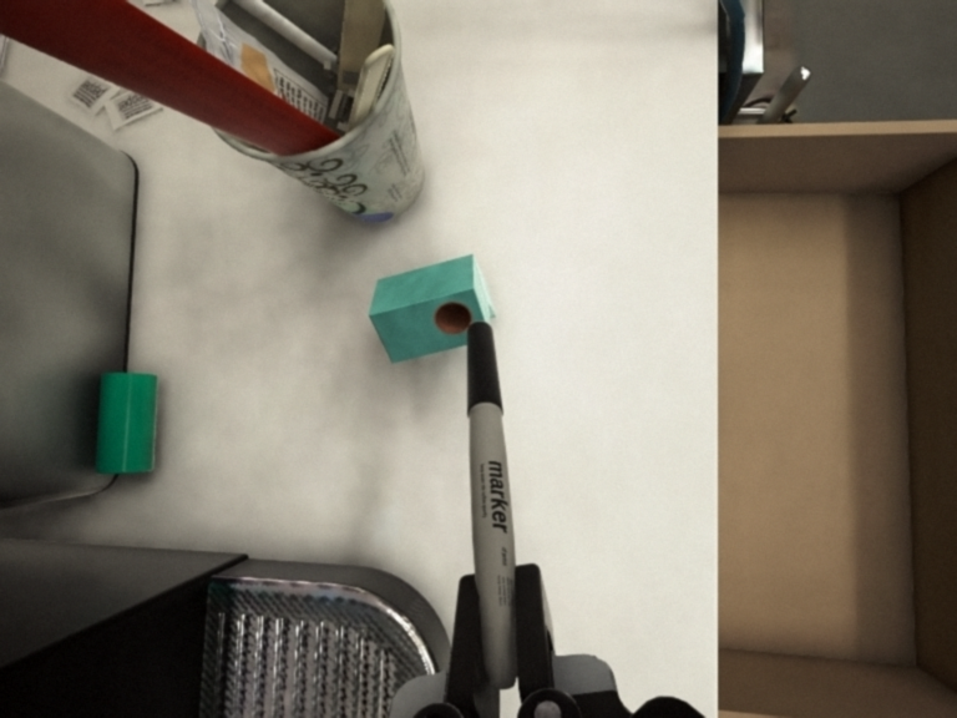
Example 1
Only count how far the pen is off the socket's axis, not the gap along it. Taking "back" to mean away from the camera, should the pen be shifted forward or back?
back
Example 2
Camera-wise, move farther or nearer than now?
Farther
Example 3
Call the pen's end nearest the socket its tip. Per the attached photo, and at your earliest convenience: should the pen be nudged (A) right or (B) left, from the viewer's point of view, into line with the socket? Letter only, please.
B
